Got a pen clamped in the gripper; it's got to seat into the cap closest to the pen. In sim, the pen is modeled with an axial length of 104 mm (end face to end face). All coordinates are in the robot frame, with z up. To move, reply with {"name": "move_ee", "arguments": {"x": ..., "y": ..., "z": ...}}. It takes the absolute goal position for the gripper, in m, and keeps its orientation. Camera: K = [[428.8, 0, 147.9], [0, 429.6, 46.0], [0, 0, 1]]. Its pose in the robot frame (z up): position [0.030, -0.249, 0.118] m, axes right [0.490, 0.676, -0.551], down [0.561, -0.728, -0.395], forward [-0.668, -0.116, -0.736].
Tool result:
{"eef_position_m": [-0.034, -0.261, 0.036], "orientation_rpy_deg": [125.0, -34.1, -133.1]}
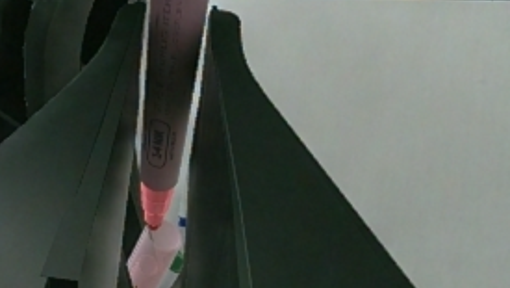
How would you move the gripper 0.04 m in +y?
{"name": "move_ee", "arguments": {"x": -0.034, "y": -0.221, "z": 0.036}}
